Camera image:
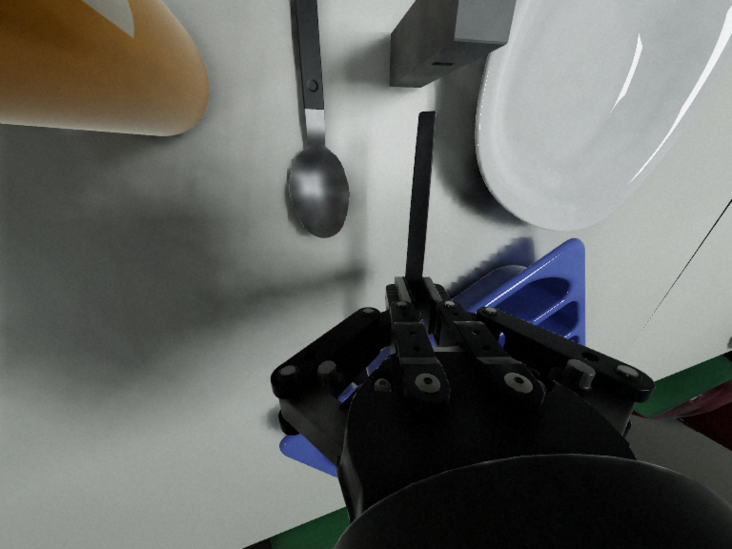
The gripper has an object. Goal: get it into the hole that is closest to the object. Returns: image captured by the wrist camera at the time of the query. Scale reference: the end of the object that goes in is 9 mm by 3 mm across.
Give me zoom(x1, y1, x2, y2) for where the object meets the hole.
zoom(360, 30, 510, 180)
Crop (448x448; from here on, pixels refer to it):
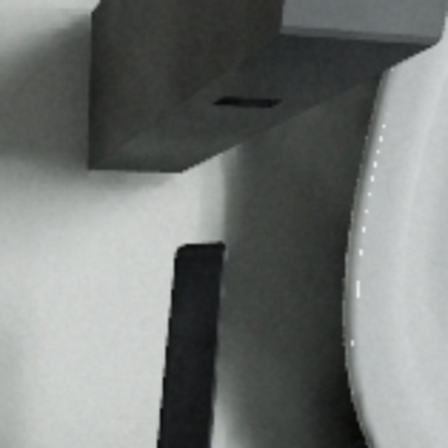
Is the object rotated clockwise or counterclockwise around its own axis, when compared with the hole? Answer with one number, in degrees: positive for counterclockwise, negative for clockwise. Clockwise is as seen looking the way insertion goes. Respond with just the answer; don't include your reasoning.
+30
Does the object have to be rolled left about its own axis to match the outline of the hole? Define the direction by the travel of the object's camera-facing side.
No
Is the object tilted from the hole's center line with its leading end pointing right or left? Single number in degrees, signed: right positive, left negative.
0
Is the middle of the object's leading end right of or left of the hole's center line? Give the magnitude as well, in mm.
Left, 4.9 mm
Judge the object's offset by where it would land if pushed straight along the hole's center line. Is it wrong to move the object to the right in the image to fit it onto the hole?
No
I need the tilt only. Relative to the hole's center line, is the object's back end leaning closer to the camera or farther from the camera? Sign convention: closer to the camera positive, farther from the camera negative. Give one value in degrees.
+4
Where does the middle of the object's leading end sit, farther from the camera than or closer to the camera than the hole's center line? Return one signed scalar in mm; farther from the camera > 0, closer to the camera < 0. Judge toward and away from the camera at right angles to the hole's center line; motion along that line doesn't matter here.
-1.8
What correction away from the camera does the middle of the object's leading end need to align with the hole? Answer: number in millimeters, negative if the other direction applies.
+1.8
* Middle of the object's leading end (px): (201, 243)
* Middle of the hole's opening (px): (247, 102)
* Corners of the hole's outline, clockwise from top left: (210, 104), (222, 96), (284, 100), (270, 108)
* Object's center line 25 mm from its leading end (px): (187, 405)
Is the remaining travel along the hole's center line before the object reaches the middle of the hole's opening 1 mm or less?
No
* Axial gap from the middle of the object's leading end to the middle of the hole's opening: 18.5 mm
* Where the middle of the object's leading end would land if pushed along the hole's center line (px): (215, 101)
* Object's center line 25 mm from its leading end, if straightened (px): (186, 404)
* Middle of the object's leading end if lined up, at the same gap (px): (231, 243)
